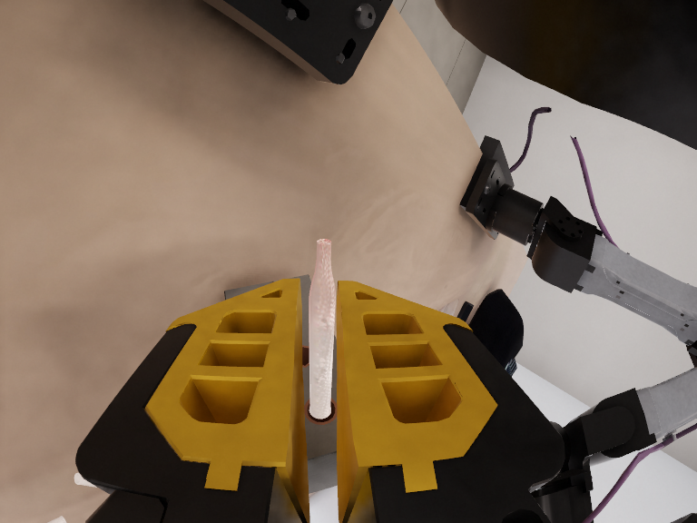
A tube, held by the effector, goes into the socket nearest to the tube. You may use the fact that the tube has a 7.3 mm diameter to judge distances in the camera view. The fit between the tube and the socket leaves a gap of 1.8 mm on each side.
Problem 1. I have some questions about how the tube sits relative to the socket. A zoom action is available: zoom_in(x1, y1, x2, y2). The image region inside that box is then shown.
zoom_in(250, 330, 420, 500)
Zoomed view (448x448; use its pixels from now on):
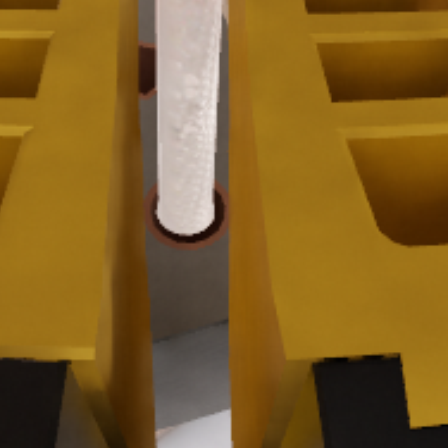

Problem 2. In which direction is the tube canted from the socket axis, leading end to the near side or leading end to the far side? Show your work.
If it were straight, the tube would be seen about 27° from end-on
It's seen about 37° from end-on
Its back end leans 37 - 27 = 10° to the far side, so its leading end points to the near side
Answer: Near side

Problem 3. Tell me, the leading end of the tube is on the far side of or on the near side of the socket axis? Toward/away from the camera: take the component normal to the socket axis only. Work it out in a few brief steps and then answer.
Leading end at (185, 211), socket at (187, 210)
Gap along the axis ≈ 14.6 mm
Pushed straight in, it lands at (187, 257)
Its miss has a component of 47.1 px to the near side
Scale that way ≈ 6.1 px/mm
Offset = 47.1 / 6.1 = 7.7 mm
Answer: Near side

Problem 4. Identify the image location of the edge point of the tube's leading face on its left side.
(156, 211)

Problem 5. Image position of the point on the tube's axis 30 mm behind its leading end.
(188, 43)

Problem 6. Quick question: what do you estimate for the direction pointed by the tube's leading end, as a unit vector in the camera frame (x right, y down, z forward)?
[-0.06, 0.88, 0.48]

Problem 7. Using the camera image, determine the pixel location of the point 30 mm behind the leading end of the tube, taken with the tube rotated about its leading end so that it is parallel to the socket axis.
(182, 80)
